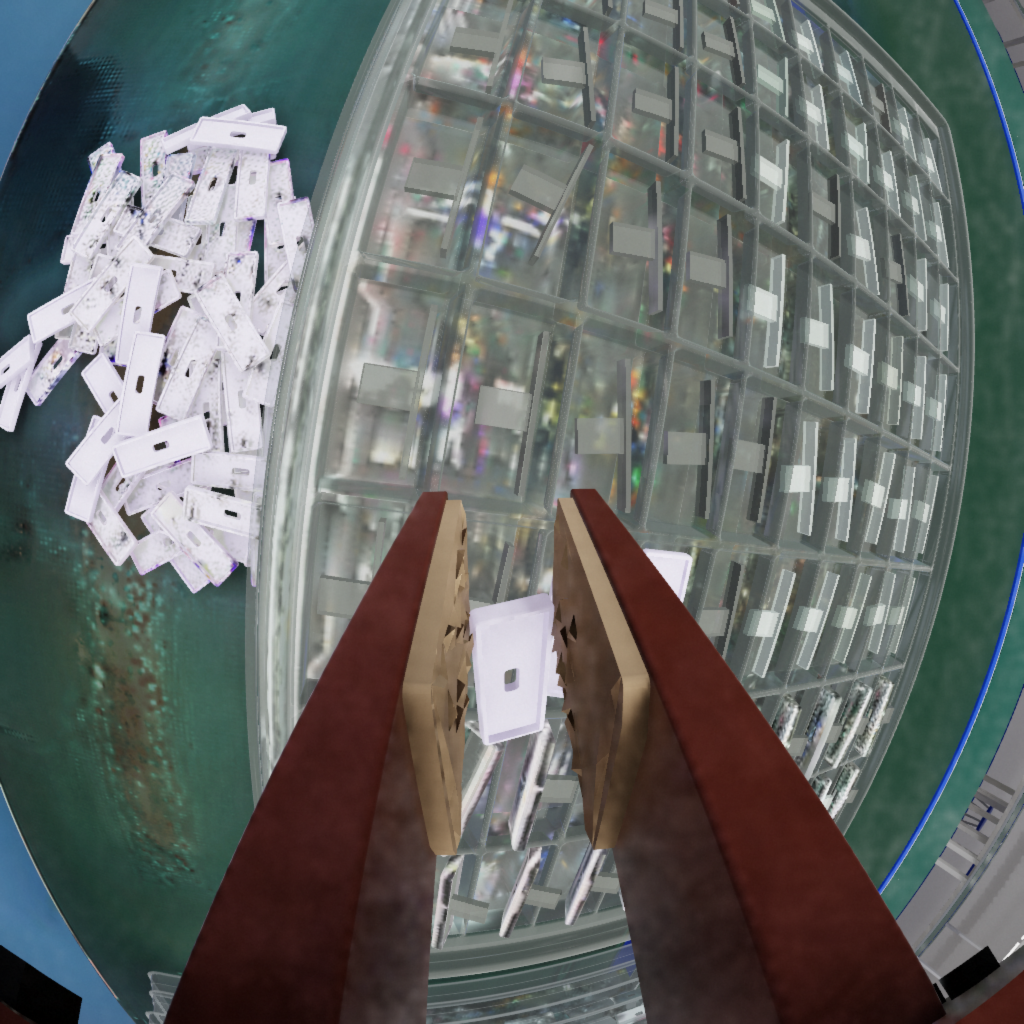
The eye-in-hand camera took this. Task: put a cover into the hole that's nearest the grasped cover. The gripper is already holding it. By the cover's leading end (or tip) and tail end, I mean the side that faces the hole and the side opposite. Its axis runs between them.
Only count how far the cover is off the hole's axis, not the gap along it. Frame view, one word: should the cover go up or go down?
up
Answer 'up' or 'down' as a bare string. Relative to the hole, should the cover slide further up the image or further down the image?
up
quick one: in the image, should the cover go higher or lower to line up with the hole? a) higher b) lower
a
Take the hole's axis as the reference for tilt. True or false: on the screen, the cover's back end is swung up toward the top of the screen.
False
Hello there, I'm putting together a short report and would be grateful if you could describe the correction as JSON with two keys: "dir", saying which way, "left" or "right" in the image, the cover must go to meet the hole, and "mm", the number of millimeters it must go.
{"dir": "left", "mm": 1}
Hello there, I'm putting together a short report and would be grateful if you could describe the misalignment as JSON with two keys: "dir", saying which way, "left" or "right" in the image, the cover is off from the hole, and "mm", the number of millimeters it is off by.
{"dir": "right", "mm": 1}
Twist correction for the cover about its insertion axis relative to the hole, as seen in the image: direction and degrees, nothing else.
clockwise 18.3°
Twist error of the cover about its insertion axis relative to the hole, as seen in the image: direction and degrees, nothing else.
counterclockwise 18.3°
